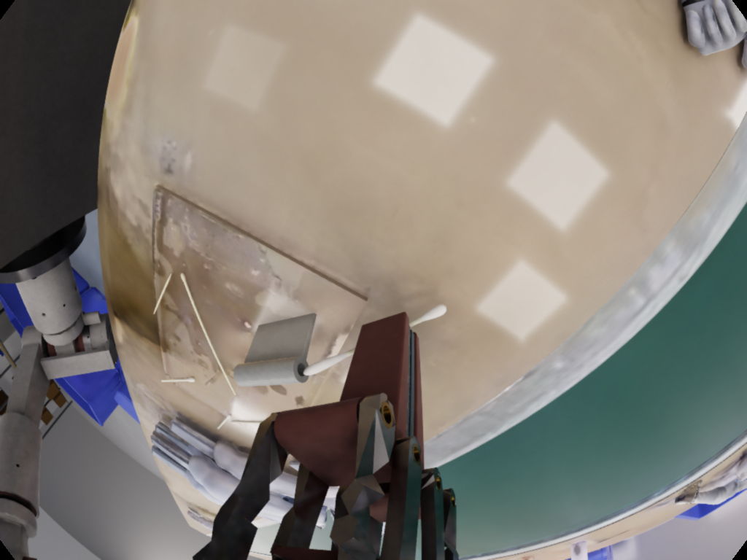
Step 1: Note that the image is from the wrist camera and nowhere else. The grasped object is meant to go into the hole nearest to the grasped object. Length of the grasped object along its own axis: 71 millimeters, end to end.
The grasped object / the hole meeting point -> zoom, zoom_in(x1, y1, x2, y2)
zoom_in(270, 340, 370, 440)
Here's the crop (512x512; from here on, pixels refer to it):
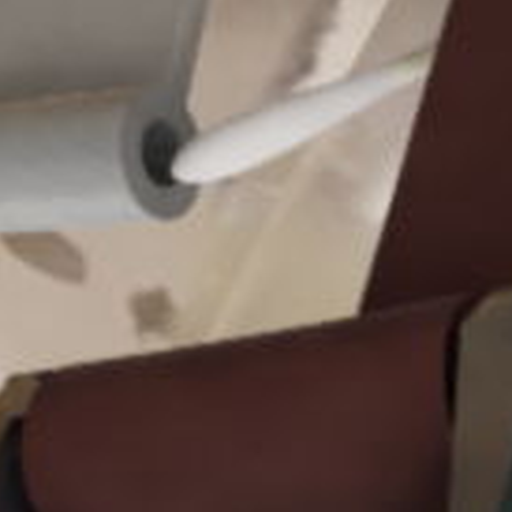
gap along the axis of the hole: 0.3 mm
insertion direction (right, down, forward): [-0.90, 0.23, 0.36]
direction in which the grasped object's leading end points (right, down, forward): [-0.90, 0.44, 0.04]
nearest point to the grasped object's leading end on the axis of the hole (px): (165, 153)

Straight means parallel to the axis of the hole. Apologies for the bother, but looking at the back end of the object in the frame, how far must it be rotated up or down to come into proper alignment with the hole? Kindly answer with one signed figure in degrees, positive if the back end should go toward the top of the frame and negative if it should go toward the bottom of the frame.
-16°

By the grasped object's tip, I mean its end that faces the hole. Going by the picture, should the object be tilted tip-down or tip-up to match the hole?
tip-up

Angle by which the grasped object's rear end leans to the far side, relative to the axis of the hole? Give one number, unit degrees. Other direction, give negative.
15

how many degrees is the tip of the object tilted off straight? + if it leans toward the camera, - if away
+15°
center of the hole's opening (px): (162, 153)
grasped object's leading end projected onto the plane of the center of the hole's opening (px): (170, 172)
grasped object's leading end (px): (173, 172)
